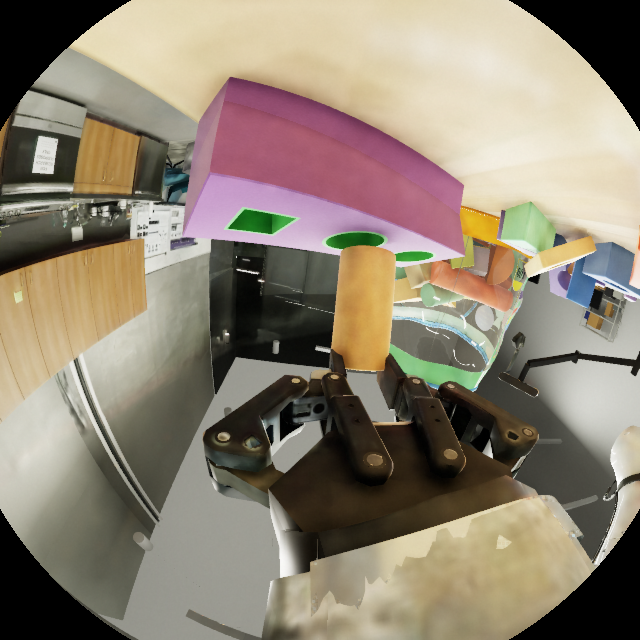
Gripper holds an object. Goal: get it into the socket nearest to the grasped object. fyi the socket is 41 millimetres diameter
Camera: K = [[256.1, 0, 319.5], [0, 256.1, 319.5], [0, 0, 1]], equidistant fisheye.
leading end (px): (368, 254)
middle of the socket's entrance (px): (355, 242)
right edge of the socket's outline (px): (384, 240)
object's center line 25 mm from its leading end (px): (366, 290)
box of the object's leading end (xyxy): [340, 244, 396, 262]
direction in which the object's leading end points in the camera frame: [0.09, -1.00, 0.03]
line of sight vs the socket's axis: 73 degrees
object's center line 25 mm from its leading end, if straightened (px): (370, 290)
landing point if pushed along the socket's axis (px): (367, 240)
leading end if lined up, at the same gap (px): (355, 255)

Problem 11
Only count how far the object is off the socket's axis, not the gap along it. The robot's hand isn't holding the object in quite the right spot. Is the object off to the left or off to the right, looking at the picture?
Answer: It's off to the right.

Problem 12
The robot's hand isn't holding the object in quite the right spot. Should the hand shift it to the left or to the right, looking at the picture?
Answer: It should shift it to the left.

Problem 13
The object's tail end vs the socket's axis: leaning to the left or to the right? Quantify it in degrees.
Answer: 7 degrees left

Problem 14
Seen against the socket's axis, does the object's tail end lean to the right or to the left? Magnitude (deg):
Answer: 7 degrees left

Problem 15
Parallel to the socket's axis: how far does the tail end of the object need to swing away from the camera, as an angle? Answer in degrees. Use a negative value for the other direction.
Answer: 3

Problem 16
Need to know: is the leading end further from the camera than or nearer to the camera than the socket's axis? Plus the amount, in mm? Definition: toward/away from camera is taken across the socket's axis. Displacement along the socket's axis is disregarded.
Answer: Hard to tell from this view: somewhere between 10.0 mm nearer and 1.0 mm further. I'd look again from closer, or from another side.
